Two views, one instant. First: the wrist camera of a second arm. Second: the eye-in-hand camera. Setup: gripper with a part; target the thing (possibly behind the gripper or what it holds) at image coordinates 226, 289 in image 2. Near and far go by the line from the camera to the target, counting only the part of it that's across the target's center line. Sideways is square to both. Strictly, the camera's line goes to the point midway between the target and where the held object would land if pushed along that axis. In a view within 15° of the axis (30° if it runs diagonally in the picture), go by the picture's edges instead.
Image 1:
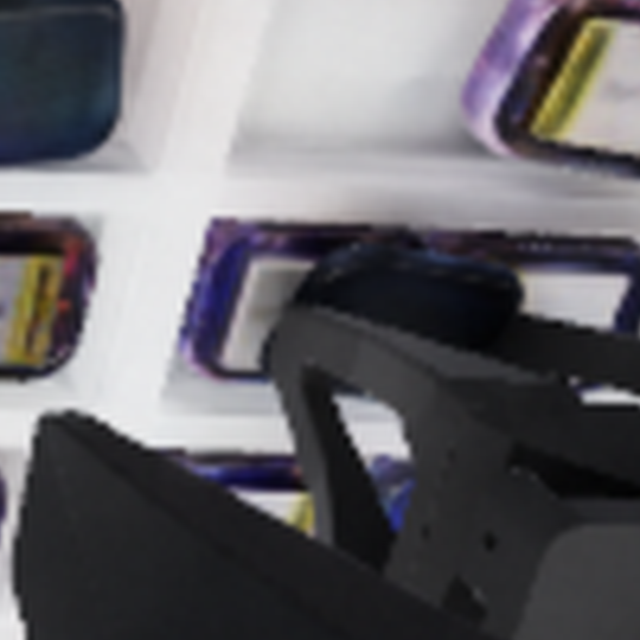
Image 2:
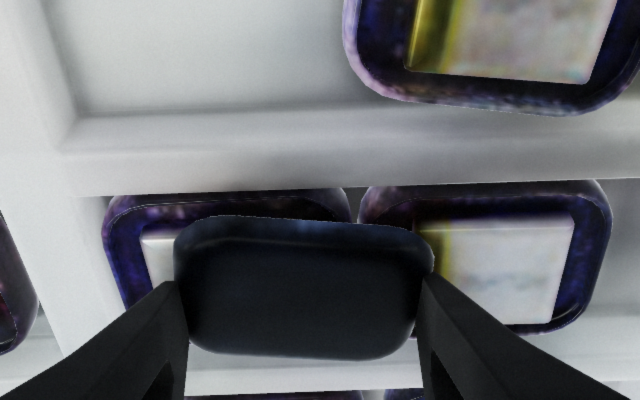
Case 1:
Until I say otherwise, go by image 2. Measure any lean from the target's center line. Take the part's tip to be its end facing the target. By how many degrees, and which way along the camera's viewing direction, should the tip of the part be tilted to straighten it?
7° away from the camera
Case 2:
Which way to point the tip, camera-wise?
Away from the camera.
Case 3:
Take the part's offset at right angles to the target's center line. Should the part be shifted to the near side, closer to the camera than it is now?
No
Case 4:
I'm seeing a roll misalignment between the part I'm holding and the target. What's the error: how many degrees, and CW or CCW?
9° CW
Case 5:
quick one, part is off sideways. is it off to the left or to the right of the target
to the right
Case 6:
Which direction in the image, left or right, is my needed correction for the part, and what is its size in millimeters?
Left, 13.9 mm
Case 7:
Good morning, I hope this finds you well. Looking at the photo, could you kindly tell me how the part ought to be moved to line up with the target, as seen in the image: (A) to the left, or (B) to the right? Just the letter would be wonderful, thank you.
A
